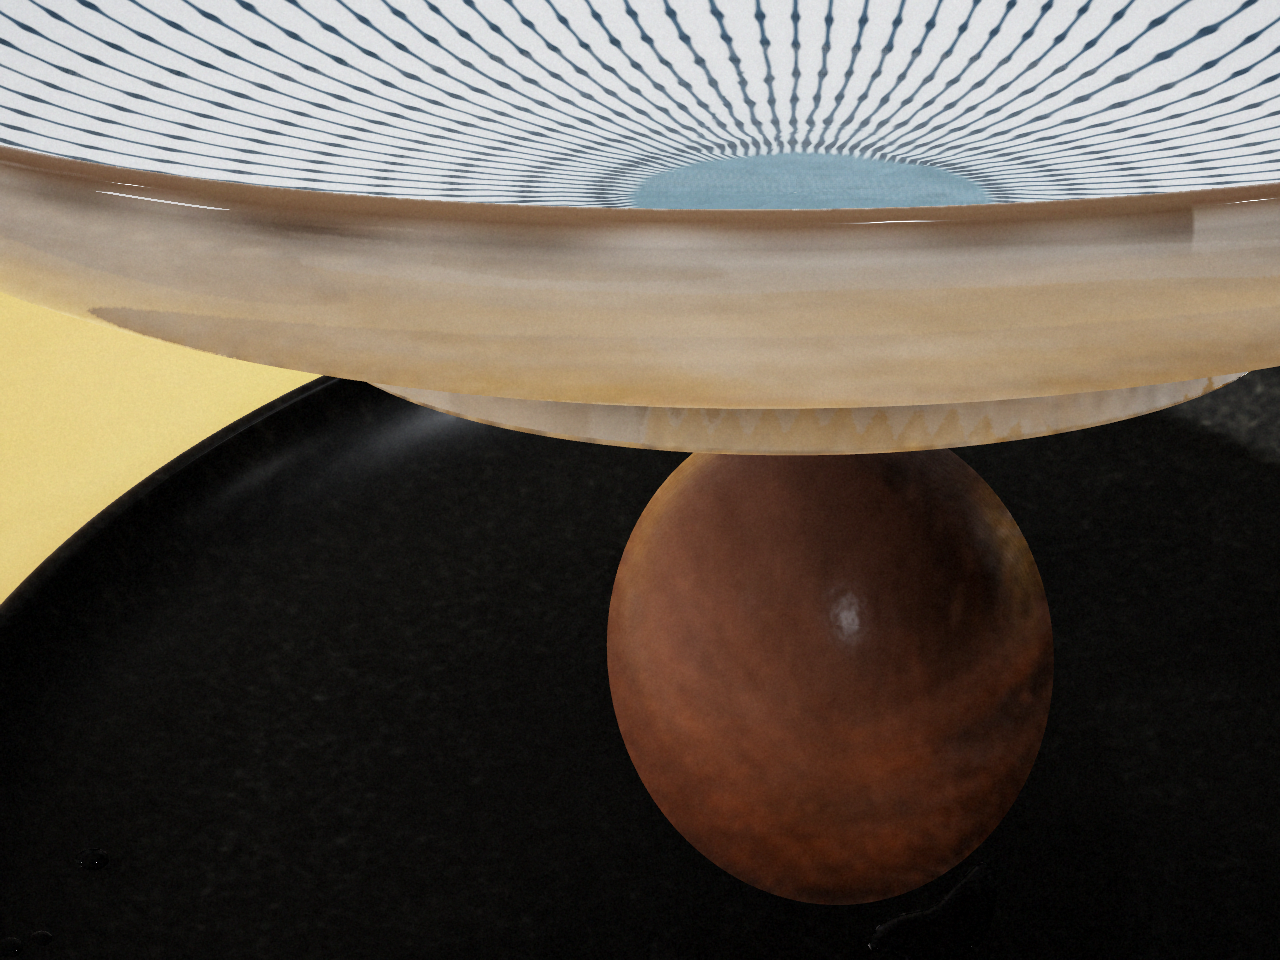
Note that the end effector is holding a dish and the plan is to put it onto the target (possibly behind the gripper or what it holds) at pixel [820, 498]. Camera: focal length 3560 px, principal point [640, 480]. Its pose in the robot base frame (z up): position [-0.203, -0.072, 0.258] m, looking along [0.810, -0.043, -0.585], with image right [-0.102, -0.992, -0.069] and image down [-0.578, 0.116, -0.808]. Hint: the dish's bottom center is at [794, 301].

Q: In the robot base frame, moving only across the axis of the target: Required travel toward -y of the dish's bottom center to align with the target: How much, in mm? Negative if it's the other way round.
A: 1.3
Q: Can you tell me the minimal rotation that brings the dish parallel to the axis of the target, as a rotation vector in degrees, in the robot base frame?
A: [-6, -16, 0]
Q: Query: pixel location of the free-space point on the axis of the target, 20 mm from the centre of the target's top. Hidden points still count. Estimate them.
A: [811, 315]
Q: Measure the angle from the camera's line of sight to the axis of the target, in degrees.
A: 54 degrees
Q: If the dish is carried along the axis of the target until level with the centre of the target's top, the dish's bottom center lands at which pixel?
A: [804, 489]
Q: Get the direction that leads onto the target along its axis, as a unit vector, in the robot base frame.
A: [0.00, 0.00, -1.00]
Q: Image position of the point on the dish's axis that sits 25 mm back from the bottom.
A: [799, 22]
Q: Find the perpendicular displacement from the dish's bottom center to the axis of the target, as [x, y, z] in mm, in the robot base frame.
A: [-1.6, -1.3, 0.0]
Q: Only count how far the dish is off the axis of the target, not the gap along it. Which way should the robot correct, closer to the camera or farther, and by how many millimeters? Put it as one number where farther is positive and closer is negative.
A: -1.5 mm
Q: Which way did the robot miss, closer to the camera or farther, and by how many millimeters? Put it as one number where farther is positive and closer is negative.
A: +1.5 mm
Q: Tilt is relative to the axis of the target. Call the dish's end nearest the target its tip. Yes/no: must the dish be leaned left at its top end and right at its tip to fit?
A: yes
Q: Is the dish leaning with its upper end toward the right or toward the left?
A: Its upper end is leaning toward the right.
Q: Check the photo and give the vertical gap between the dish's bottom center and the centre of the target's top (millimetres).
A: 20.6 mm
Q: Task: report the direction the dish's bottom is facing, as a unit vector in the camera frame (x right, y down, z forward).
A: [0.00, 0.94, 0.34]
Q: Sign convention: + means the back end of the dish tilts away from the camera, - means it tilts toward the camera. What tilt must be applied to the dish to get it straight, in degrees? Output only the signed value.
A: -16
